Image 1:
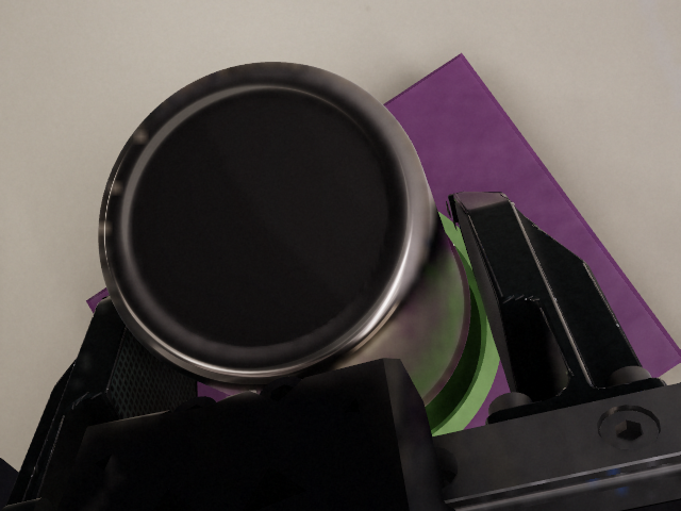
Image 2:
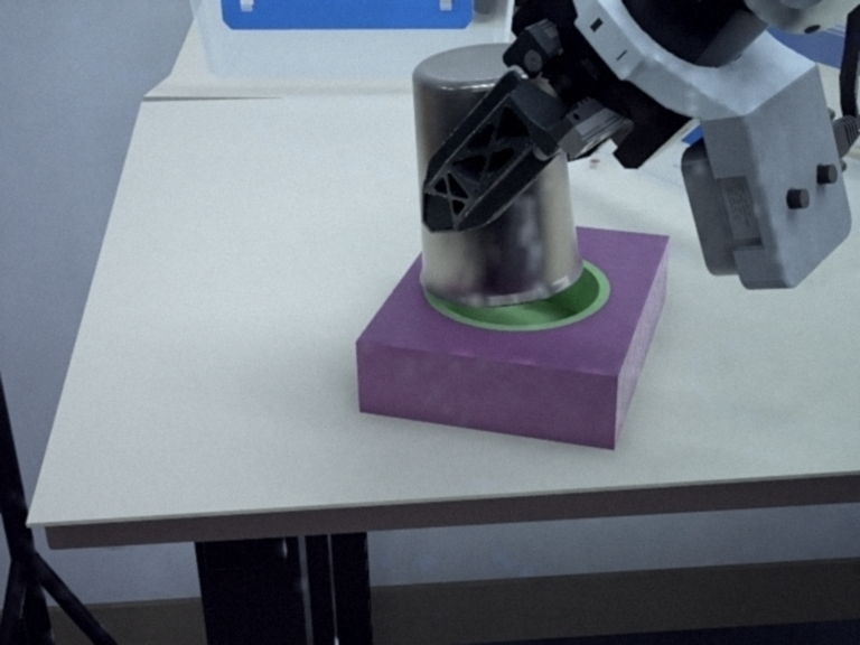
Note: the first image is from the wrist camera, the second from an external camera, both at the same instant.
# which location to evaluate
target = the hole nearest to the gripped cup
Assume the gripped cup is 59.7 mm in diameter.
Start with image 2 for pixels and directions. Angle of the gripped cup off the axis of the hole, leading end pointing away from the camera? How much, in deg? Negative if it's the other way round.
-1
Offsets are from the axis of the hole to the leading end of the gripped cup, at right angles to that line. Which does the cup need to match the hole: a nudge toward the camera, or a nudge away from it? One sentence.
It needs a nudge toward the camera.
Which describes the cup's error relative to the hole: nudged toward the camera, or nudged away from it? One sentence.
It's nudged away from the camera.
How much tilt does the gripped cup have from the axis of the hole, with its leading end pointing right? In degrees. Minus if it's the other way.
5
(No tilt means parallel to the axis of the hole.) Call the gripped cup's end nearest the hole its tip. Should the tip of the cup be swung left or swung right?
It should be swung left.
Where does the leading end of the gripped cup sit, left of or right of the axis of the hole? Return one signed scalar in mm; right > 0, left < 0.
-5.5
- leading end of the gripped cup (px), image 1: (341, 307)
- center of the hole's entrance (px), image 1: (358, 327)
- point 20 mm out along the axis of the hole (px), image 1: (350, 320)
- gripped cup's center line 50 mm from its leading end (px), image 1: (296, 259)
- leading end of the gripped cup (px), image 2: (501, 270)
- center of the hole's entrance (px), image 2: (516, 286)
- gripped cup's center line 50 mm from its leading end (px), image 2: (489, 140)
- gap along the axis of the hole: 5.9 mm
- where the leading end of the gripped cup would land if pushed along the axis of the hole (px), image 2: (501, 285)
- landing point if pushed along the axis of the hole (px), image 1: (343, 309)
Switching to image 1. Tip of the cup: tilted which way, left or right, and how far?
3° to the right
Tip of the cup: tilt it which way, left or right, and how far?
3° to the left
